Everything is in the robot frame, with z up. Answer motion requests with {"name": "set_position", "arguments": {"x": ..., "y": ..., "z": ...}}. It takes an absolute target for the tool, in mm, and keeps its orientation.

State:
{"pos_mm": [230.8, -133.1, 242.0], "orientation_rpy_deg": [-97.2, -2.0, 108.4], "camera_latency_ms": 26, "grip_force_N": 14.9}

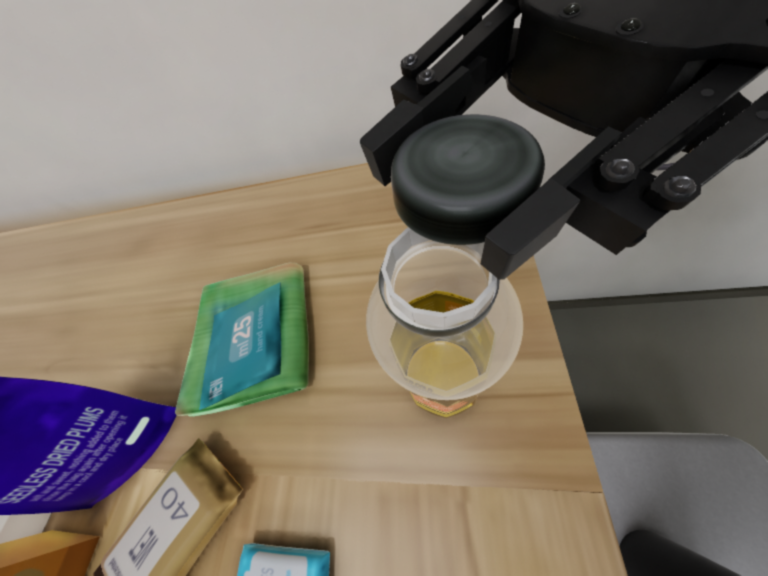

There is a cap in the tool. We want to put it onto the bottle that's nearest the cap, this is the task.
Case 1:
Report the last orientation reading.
[-97.2, -2.0, 108.4]
